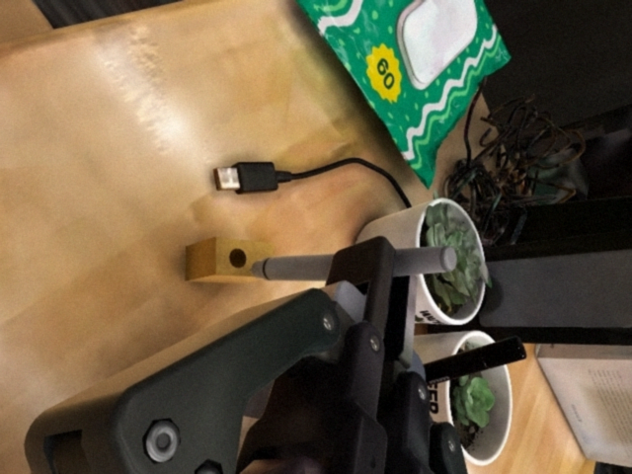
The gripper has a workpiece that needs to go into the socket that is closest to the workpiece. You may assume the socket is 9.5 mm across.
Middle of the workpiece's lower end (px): (249, 270)
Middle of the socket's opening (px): (237, 258)
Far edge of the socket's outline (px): (246, 256)
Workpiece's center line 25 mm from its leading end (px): (284, 268)
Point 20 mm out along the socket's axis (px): (262, 252)
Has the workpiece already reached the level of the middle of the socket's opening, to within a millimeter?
No
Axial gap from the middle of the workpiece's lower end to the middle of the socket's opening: 4.1 mm
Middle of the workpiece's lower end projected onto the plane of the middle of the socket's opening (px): (244, 271)
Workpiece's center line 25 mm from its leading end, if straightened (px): (282, 263)
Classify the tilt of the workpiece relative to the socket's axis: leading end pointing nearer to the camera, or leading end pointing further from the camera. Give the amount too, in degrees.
Nearer, 1 degree
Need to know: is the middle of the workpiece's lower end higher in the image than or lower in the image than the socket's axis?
Lower
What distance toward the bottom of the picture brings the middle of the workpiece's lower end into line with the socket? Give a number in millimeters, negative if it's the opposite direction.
-6.7
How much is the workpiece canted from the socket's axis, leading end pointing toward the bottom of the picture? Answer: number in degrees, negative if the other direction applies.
-5
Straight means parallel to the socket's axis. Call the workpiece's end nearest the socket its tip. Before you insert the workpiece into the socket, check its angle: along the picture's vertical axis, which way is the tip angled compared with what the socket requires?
Up
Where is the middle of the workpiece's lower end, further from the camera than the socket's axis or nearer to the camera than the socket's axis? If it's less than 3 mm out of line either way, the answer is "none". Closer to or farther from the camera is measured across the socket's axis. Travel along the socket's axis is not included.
none
